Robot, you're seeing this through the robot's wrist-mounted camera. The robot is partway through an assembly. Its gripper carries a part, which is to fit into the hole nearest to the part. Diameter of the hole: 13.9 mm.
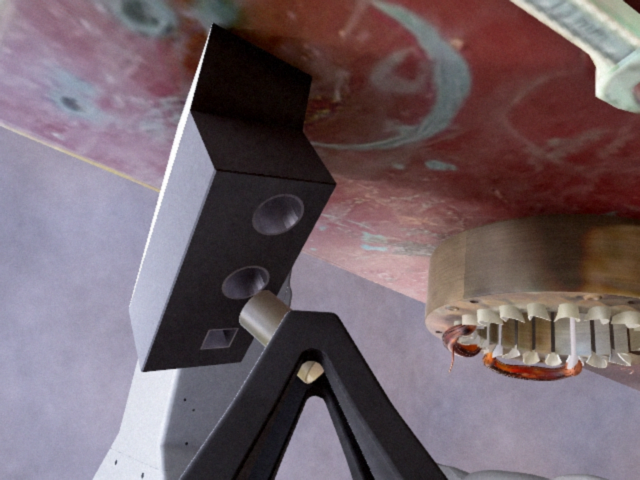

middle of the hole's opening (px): (246, 283)
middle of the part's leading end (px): (255, 307)
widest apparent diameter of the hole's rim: 44 px
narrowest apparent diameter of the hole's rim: 27 px
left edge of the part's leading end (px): (239, 322)
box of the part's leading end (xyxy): [238, 289, 271, 325]
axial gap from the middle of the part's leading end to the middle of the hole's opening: 12 mm
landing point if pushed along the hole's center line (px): (244, 279)
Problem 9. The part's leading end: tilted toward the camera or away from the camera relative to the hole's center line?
toward
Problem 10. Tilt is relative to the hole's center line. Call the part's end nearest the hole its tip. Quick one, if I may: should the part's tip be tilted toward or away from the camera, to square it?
Away
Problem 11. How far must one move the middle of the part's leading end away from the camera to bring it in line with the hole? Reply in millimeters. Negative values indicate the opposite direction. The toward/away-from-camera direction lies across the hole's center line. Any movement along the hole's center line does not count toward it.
2
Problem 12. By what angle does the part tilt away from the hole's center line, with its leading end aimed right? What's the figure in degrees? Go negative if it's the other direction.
-24
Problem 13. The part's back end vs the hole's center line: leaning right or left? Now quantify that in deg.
right, 24°
